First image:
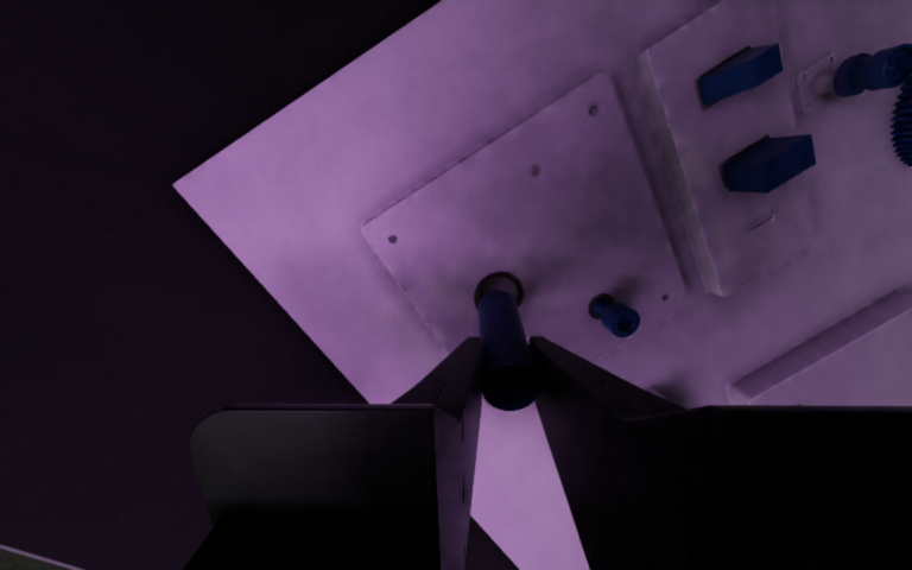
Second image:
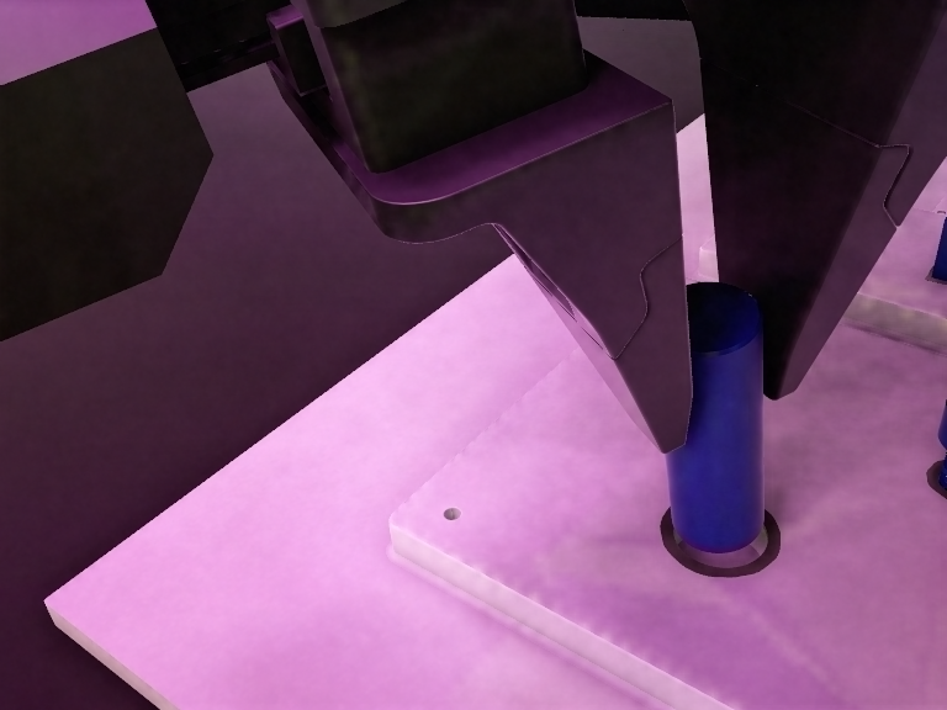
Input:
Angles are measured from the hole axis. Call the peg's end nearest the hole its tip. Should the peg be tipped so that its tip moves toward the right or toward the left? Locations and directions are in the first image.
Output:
Its tip should move toward the left.

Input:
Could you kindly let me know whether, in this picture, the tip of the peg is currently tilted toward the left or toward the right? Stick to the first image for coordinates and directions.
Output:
The tip is tilted toward the right.

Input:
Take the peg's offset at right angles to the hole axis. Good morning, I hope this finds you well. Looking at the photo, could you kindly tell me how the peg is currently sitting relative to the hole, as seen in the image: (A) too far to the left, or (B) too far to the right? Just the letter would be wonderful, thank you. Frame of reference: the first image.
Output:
A

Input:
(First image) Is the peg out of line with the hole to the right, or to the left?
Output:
left

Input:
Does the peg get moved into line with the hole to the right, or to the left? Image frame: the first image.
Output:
right

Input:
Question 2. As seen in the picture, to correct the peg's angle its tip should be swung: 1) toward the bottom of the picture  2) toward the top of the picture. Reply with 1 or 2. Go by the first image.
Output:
1

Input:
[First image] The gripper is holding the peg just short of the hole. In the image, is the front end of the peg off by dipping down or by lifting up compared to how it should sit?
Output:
up

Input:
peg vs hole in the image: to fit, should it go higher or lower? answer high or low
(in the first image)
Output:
high

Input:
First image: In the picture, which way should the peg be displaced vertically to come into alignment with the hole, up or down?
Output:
Up
